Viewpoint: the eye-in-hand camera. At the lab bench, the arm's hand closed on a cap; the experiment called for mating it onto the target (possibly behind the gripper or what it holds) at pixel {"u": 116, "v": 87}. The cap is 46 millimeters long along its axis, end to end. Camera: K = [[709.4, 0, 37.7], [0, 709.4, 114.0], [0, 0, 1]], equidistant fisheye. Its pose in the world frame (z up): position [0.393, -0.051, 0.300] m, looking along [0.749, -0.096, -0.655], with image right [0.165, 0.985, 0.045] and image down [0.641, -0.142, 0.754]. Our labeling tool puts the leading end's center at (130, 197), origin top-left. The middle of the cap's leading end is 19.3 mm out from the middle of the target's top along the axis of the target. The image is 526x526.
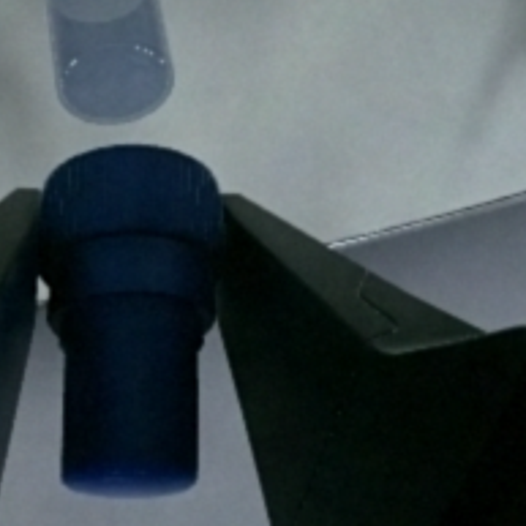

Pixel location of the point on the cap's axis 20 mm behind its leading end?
(131, 314)
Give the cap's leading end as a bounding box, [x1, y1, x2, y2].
[42, 142, 219, 241]
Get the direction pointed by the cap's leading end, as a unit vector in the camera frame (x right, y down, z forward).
[0.07, -0.76, 0.65]
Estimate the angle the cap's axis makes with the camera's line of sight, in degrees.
56.2
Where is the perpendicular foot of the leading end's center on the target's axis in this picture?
(130, 181)
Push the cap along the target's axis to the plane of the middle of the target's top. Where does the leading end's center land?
(116, 105)
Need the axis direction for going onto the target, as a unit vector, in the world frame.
[0.00, 0.00, -1.00]
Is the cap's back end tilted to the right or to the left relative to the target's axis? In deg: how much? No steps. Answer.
6.4 degrees left
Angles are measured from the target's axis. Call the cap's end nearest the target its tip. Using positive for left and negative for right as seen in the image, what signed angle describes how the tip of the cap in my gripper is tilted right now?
-6.4°
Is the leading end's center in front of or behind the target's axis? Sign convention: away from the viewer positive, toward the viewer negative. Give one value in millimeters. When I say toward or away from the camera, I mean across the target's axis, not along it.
4.4
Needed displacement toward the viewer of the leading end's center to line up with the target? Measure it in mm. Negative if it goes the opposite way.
4.4
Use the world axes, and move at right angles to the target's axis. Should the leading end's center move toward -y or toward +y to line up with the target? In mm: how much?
0.3 mm +y
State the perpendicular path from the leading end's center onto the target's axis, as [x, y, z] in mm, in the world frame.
[-4.4, 0.3, 0.0]
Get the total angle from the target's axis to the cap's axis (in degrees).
6.4
